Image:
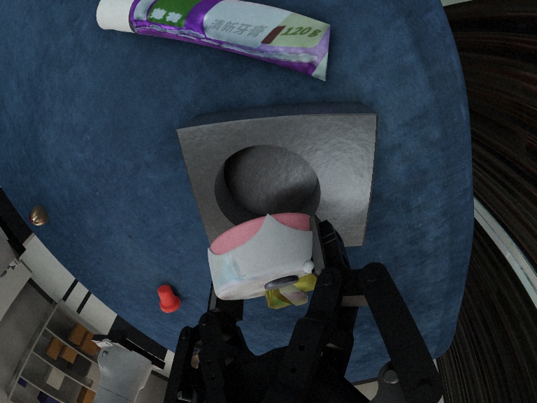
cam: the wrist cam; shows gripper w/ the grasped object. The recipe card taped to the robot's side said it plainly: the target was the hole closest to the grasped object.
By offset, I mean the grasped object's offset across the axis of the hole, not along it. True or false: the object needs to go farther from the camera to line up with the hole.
False

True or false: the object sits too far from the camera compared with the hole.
True

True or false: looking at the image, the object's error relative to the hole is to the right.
True

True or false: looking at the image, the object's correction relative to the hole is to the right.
False

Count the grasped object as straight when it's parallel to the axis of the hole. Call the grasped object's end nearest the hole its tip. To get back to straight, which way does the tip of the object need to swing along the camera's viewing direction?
Away from the camera

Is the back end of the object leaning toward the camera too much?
No

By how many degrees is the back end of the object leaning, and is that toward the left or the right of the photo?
23°, toward the right.

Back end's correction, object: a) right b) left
b

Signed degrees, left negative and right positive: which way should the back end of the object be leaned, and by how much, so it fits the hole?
-23°
